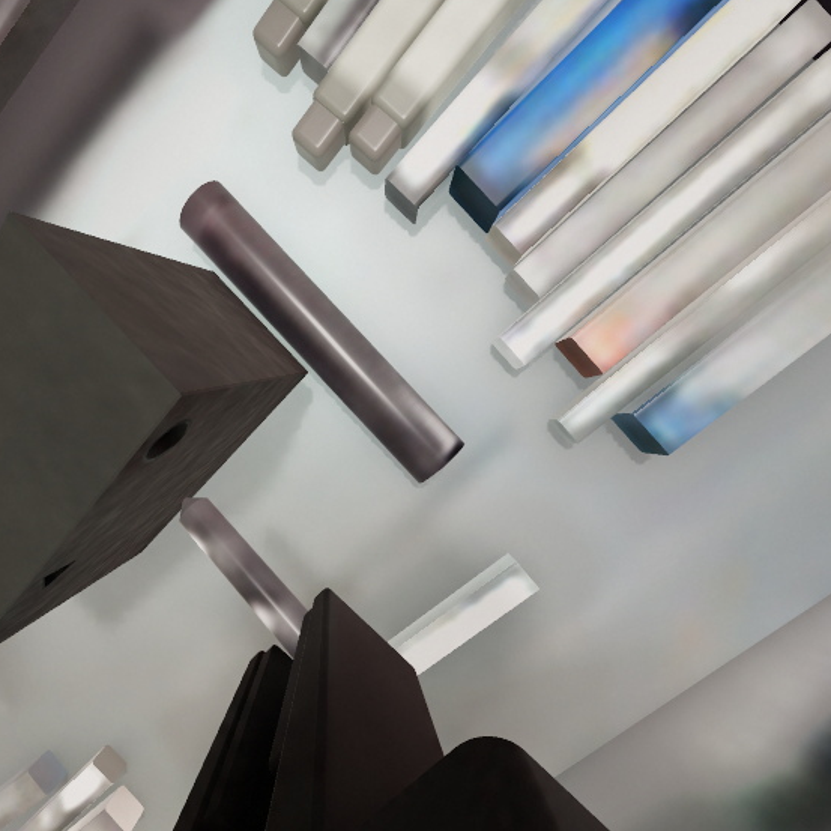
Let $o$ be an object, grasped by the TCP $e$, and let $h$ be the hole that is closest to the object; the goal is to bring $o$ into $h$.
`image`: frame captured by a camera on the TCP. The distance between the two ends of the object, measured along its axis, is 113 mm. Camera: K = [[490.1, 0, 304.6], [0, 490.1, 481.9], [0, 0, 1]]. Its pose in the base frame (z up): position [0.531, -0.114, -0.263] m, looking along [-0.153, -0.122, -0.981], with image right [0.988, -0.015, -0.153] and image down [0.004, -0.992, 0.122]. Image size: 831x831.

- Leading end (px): [184, 499]
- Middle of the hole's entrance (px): [167, 441]
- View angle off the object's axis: 68°
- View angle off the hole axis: 75°
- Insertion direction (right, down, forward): [-0.68, -0.73, 0.02]
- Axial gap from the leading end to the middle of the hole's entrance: 11.6 mm
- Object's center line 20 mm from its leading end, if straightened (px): [247, 566]
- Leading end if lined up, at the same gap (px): [203, 480]
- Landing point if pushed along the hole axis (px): [148, 460]

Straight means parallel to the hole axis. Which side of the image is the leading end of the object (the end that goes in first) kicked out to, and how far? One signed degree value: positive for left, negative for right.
-2°

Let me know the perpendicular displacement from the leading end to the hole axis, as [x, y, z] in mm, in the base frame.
[4.4, 4.1, -0.3]

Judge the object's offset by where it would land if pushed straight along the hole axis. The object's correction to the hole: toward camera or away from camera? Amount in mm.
Toward camera, 1.9 mm.

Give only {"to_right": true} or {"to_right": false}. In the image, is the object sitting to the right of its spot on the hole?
{"to_right": false}

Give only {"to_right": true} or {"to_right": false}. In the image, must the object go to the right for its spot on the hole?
{"to_right": true}

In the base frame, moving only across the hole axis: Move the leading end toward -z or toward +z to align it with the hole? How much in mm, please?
0.3 mm -z

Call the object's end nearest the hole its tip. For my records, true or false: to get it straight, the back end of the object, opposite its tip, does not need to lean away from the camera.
False

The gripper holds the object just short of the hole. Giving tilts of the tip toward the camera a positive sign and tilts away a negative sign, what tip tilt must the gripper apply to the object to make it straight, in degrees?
+13°

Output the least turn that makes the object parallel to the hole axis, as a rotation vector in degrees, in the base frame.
[9, 9, -3]

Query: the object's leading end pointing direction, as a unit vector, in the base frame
[-0.70, 0.68, -0.22]
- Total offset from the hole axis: 6.1 mm
